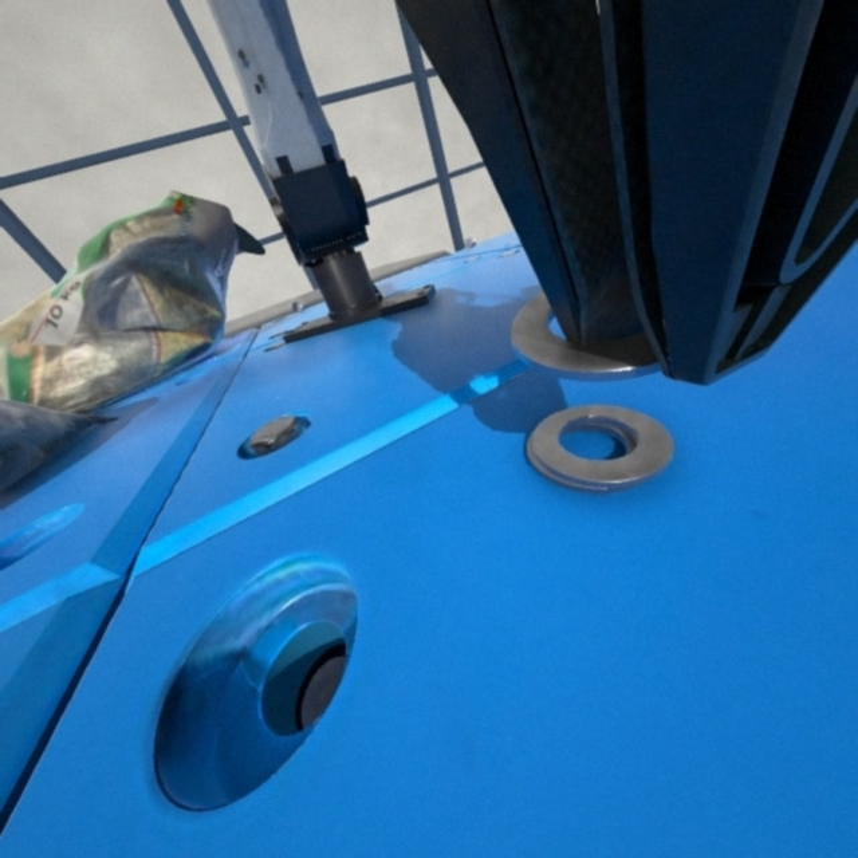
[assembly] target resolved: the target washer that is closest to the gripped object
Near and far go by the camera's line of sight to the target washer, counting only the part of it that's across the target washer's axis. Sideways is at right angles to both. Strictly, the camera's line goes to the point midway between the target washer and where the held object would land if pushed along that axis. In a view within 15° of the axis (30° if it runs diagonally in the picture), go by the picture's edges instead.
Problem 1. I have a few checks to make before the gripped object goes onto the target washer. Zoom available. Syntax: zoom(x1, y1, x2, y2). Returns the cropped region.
zoom(408, 210, 858, 660)
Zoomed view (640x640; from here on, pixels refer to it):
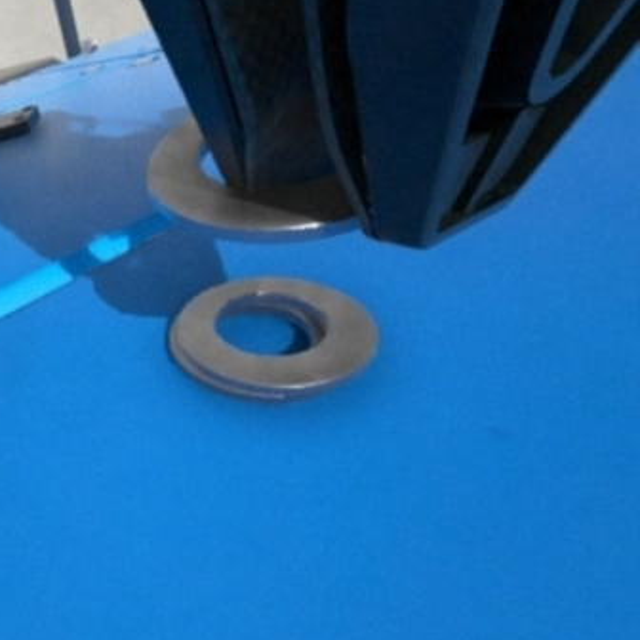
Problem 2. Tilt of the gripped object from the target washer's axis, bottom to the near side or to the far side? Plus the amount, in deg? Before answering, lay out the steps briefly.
If it were straight, the gripped object would be seen about 70° from end-on
It's seen about 57° from end-on
Its top leans 70 - 57 = 13° to the near side, so its bottom points to the far side
Answer: far side, 13°
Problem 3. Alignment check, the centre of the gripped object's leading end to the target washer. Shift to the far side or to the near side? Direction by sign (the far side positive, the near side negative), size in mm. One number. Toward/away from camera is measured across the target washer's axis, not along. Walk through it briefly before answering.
Bottom at (276, 161), target washer at (267, 320)
Gap along the axis ≈ 30.7 mm
Pushed straight on, it lands at (267, 349)
Its miss has a component of 28.8 px to the near side
Scale that way ≈ 3.82 px/mm
Offset = 28.8 / 3.82 = 7.5 mm
Answer: 7.5
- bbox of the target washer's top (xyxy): [176, 274, 379, 384]
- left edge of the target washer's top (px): (177, 316)
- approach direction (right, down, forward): [0.28, 0.80, 0.54]
